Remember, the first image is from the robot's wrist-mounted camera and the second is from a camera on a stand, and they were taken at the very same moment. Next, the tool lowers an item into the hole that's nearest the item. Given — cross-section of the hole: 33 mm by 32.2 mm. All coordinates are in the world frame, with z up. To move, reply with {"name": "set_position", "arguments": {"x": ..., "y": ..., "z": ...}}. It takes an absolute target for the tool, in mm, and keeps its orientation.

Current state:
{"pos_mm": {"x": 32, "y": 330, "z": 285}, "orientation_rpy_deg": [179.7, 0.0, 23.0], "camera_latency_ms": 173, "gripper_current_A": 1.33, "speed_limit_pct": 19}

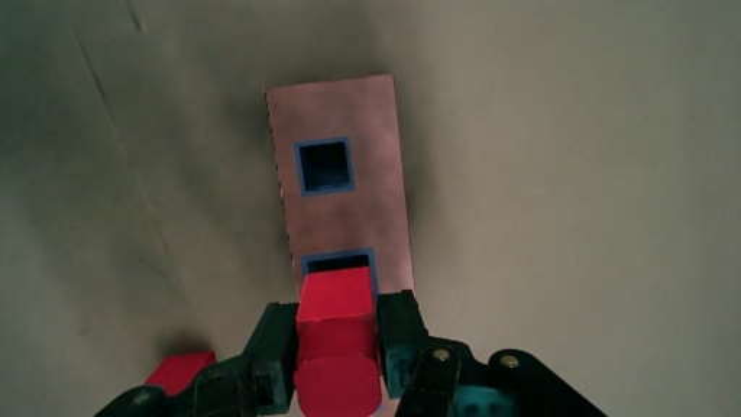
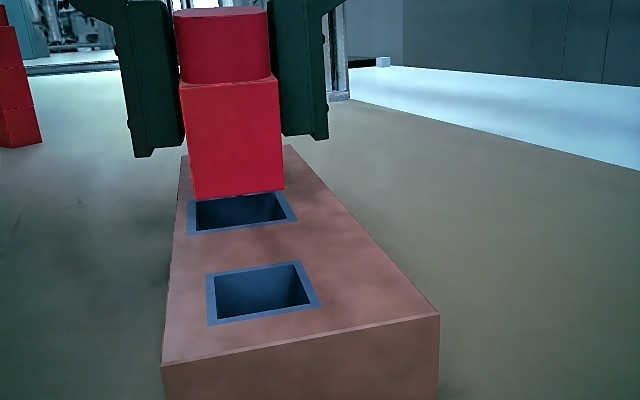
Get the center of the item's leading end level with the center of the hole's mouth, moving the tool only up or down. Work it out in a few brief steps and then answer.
Now at {"x": 32, "y": 330, "z": 285}
Move by {"x": 0, "y": 0, "z": -13}
x: 32 + 0 = 32
y: 330 + 0 = 330
z: 285 - 13 = 272
So: {"name": "set_position", "arguments": {"x": 32, "y": 330, "z": 272}}
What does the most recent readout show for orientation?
[179.7, 0.0, 23.0]
